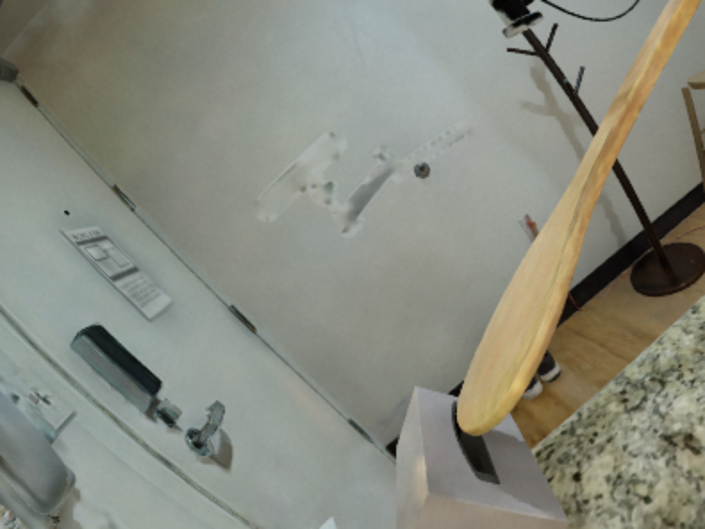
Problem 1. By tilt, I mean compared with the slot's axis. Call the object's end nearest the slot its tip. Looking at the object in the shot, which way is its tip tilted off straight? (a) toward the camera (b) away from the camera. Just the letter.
a
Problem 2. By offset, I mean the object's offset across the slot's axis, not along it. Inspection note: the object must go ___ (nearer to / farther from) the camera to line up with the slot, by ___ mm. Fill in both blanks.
Farther from, 11.9 mm
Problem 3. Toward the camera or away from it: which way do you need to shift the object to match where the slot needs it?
Away
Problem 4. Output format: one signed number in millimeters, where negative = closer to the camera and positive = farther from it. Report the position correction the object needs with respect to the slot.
11.9
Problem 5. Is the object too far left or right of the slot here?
left
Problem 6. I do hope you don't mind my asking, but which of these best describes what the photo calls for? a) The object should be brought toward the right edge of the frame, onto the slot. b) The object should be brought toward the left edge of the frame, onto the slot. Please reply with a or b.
a
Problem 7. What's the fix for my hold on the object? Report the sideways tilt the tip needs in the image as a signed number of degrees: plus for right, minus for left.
9°
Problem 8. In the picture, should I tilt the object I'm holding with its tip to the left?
No
